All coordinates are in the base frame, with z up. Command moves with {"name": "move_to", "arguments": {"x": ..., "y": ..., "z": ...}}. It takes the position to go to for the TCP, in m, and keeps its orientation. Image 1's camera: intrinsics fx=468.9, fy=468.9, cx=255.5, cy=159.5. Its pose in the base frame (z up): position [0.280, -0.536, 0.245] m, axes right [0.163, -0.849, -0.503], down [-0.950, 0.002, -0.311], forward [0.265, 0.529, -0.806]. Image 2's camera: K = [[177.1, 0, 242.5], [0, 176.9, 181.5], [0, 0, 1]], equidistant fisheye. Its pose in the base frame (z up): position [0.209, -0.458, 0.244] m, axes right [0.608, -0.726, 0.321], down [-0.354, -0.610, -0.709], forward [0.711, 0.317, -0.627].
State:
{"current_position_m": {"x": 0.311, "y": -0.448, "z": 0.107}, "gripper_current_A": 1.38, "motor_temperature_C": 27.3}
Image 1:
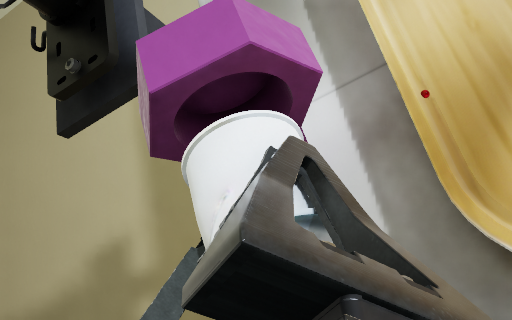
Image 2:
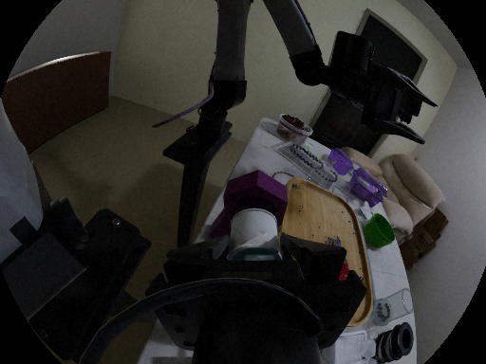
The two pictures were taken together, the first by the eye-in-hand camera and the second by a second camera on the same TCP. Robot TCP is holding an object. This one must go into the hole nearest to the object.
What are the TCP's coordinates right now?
{"x": 0.311, "y": -0.448, "z": 0.107}

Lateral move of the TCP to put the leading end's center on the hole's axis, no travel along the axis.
{"name": "move_to", "arguments": {"x": 0.311, "y": -0.448, "z": 0.102}}

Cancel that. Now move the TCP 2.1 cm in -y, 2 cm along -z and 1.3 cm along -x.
{"name": "move_to", "arguments": {"x": 0.298, "y": -0.469, "z": 0.087}}
